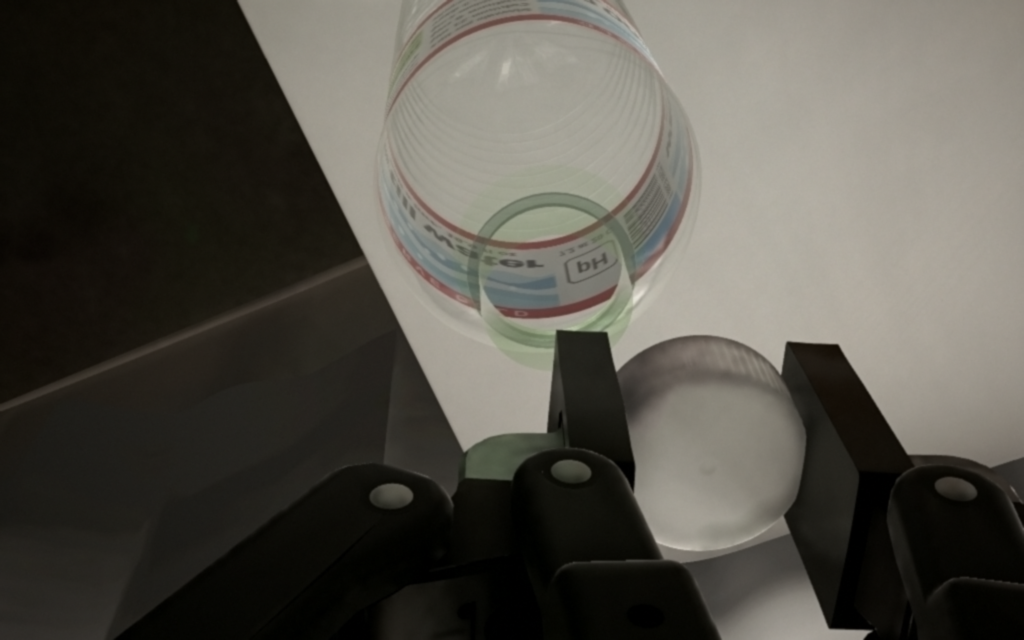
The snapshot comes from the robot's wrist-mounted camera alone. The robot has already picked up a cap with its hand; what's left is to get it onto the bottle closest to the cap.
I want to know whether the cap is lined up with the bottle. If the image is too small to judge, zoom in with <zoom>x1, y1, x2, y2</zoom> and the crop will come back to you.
<zoom>434, 0, 1024, 590</zoom>
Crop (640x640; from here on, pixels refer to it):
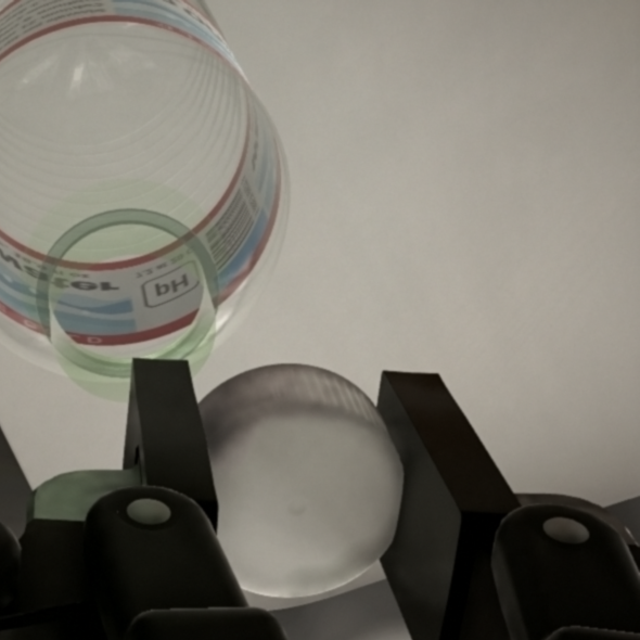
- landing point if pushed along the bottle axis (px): (236, 319)
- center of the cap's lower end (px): (281, 462)
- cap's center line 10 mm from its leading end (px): (294, 502)
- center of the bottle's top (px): (128, 298)
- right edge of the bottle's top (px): (219, 276)
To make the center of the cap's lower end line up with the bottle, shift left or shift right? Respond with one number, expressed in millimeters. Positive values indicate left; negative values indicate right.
15.2
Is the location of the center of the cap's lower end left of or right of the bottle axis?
right
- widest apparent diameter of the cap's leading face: 218 px
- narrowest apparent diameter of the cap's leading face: 189 px
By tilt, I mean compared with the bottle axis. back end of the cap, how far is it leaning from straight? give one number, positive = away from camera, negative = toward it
-5°
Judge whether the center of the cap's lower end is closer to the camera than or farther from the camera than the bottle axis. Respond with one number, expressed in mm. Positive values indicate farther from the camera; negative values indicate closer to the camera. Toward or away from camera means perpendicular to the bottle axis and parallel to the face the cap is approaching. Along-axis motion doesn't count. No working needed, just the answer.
7.8
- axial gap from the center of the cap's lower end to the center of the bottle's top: 40.3 mm
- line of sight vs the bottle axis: 26°
